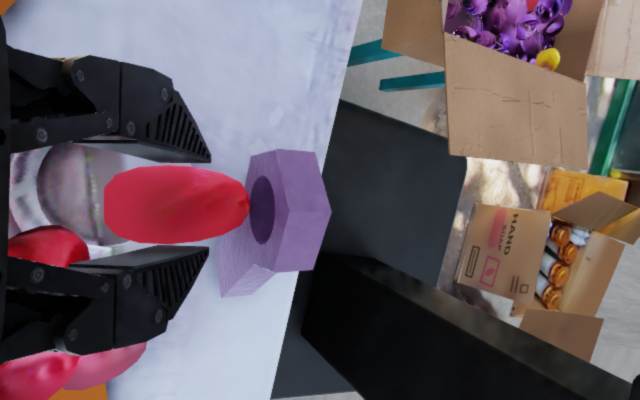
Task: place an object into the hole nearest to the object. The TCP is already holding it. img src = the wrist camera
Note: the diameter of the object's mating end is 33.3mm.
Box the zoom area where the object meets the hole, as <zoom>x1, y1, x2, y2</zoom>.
<zoom>80, 80, 310, 310</zoom>
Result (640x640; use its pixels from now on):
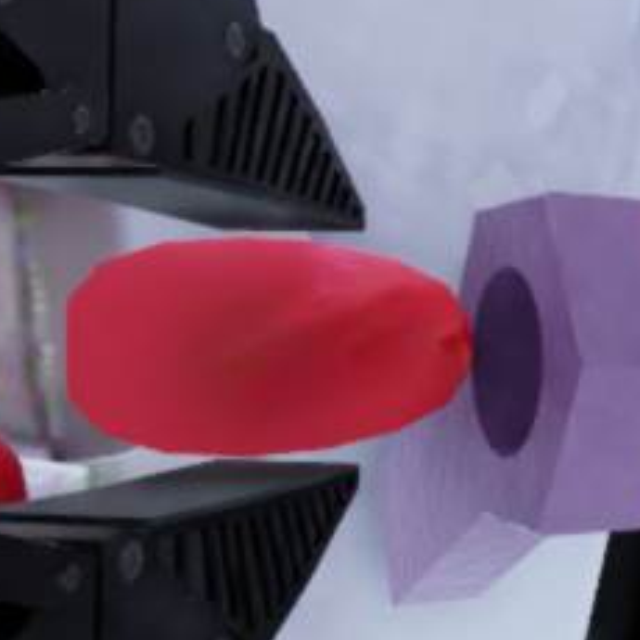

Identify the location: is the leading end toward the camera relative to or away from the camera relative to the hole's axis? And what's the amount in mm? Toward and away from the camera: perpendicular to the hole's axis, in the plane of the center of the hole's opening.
away, 15 mm

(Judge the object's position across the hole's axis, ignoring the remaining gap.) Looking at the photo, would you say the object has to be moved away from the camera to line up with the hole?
No

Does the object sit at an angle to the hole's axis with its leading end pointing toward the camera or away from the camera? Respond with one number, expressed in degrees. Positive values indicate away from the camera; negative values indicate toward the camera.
-6

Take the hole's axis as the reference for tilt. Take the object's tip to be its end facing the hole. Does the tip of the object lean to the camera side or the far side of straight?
It leans to the camera side, by 6°.

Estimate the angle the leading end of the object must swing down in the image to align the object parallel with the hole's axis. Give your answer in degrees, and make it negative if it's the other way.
+1

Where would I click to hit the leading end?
x=468, y=344

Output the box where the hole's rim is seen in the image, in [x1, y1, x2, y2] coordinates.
[471, 264, 542, 458]

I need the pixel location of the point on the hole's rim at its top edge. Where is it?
x=505, y=264

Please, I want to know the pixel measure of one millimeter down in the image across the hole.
5.5

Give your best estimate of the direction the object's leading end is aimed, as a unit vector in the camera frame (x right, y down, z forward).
[0.91, 0.00, 0.41]

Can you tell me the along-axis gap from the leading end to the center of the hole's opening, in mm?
2 mm

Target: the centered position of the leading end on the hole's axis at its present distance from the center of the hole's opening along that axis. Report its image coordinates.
x=495, y=361

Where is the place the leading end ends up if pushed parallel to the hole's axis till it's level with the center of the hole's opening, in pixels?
x=476, y=344
